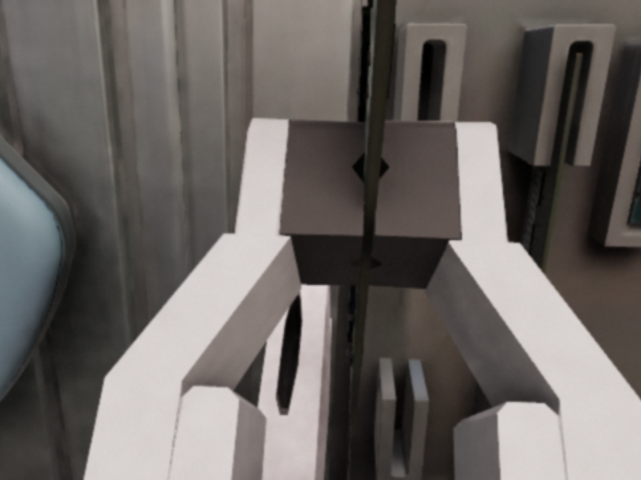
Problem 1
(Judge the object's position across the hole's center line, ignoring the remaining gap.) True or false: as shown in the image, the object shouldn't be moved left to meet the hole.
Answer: False
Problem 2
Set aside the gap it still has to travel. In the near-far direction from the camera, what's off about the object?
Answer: It's too near the camera.
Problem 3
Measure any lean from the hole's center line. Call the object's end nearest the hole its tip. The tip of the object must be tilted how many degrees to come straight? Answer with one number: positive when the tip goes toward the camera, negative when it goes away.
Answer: +2°
